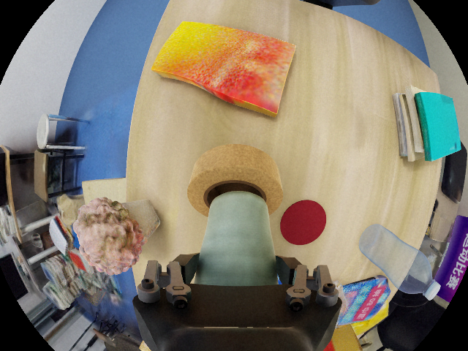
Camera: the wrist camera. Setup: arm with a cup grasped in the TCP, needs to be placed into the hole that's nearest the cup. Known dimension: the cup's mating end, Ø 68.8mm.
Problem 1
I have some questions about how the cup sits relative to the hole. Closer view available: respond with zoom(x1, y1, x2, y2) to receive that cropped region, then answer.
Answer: zoom(120, 130, 320, 330)
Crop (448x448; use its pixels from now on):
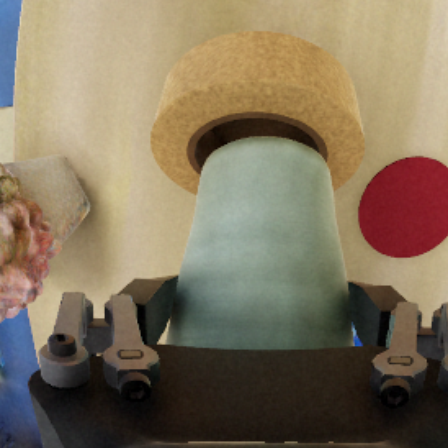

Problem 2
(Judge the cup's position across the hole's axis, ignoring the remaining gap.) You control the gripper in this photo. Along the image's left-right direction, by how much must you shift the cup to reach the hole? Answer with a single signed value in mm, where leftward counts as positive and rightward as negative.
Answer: +5 mm

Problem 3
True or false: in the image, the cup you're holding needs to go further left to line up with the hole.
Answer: True
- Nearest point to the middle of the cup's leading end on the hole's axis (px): (256, 178)
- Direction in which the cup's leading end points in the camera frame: [0.04, -0.73, 0.69]
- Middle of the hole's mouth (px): (256, 159)
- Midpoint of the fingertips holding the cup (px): (262, 283)
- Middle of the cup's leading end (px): (265, 171)
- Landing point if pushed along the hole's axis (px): (266, 151)

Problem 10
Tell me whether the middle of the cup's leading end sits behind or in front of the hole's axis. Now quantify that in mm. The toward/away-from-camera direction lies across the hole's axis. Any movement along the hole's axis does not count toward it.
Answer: 7 mm in front
